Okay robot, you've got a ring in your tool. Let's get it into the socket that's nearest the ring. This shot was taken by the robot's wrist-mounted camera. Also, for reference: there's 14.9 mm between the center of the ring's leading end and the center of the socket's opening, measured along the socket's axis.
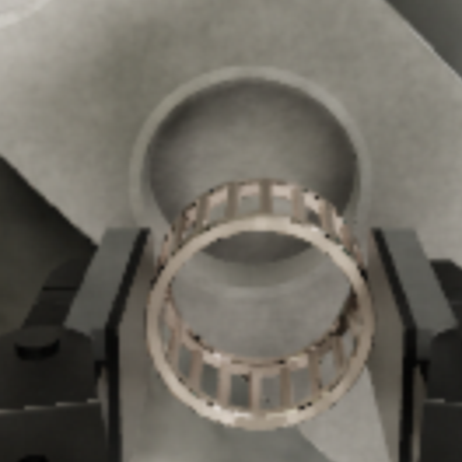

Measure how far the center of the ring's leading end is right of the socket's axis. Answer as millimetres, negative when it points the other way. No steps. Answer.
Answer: 2.4

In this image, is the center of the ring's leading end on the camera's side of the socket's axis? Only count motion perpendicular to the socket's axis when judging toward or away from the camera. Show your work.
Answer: Leading end at [260, 276], socket at [250, 185]
Gap along the axis ≈ 14.9 mm
Pushed straight in, it lands at [261, 242]
Its miss has a component of 56.5 px away from the camera
Scale that way ≈ 5.45 px/mm
Offset = 56.5 / 5.45 = 10.4 mm
Answer: no
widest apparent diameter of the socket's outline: 220 px
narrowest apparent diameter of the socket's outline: 209 px
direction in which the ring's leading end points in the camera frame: [-0.02, -0.22, 0.98]
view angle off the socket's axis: 18°
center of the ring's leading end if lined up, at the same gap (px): [248, 214]
